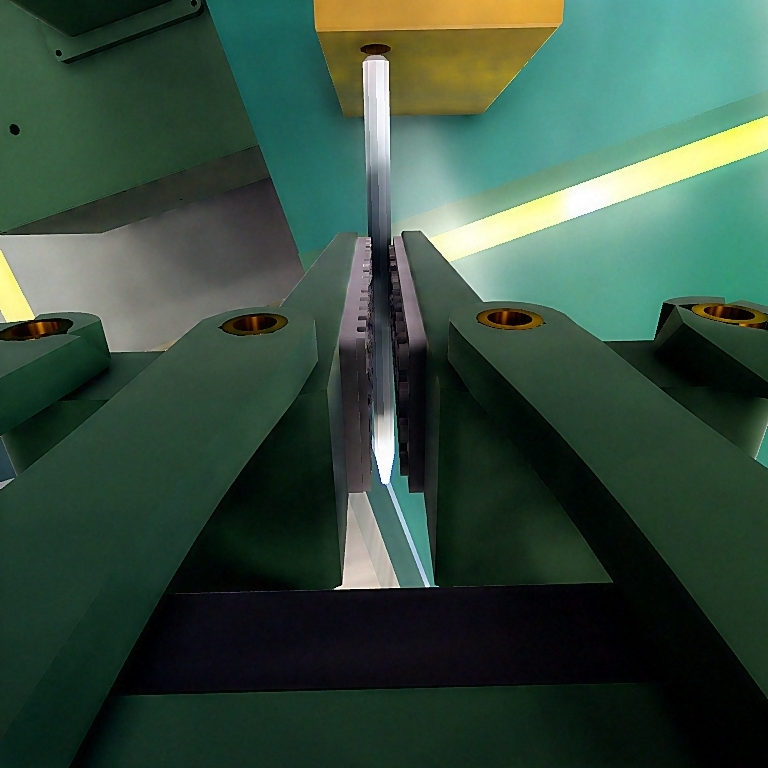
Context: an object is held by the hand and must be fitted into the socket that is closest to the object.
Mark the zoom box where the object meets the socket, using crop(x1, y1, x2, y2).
crop(280, 0, 510, 230)
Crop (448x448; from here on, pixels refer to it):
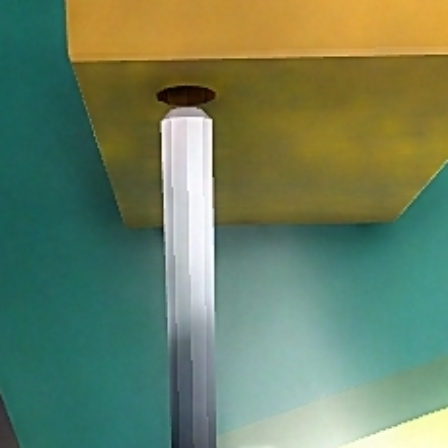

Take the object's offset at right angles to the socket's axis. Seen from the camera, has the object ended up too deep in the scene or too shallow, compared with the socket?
Too shallow

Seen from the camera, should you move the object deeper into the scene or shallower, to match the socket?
Deeper

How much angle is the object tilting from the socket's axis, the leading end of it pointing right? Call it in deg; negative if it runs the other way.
0

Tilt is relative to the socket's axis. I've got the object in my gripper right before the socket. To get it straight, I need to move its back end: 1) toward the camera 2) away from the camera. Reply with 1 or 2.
1

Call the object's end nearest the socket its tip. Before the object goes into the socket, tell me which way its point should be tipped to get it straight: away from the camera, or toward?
Away

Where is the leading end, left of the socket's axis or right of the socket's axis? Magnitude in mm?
0.0 mm
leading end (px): (186, 110)
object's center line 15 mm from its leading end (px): (189, 270)
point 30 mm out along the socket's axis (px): (192, 391)
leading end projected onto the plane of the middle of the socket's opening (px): (185, 82)
